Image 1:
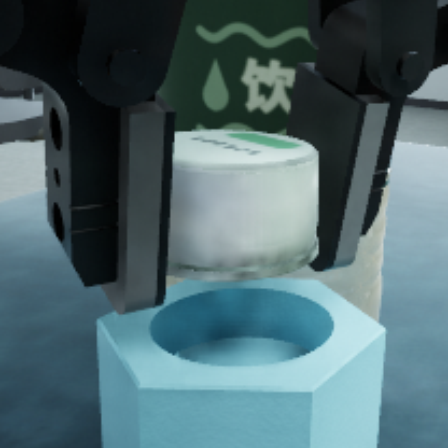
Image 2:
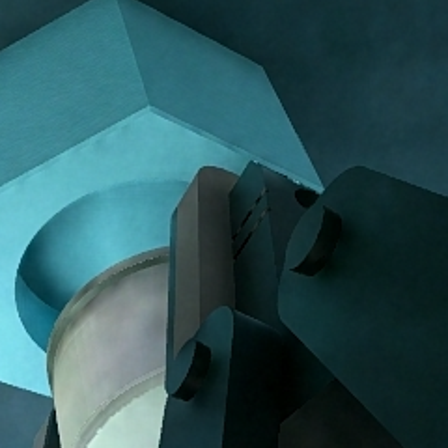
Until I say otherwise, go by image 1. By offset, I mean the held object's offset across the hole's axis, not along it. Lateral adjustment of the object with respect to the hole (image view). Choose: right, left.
Right

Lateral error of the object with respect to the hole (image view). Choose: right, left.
Left
